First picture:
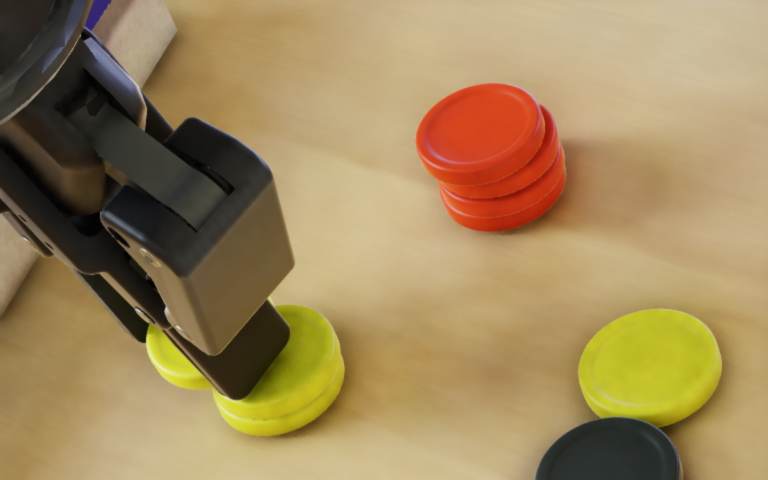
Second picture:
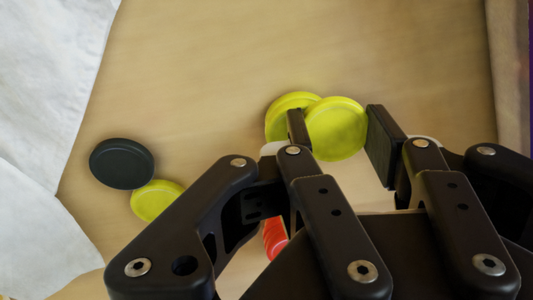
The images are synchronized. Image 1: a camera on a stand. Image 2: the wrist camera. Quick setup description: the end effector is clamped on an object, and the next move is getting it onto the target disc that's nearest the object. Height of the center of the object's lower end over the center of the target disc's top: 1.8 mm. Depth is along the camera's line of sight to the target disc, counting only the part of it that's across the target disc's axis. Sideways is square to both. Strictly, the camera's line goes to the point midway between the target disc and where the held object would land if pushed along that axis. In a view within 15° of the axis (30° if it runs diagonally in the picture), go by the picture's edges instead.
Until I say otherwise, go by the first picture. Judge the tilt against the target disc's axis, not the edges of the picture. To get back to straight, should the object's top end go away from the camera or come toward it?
Away

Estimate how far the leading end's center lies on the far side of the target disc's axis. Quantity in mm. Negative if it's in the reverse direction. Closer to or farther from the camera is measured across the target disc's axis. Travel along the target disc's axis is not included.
12

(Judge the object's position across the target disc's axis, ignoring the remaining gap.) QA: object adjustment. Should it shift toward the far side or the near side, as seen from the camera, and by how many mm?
Near side, 12 mm

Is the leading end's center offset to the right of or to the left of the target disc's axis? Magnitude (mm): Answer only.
10 mm left
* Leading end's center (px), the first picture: (215, 336)
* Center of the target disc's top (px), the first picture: (269, 352)
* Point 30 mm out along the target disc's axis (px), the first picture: (227, 266)
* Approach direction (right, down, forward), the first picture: [0.29, 0.69, 0.67]
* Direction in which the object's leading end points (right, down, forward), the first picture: [0.33, 0.61, 0.72]
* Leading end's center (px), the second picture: (332, 127)
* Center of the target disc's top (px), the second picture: (299, 134)
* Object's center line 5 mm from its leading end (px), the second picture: (334, 132)
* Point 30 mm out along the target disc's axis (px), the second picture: (309, 179)
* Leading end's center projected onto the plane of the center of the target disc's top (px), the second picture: (331, 125)
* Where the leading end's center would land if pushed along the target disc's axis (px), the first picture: (218, 340)
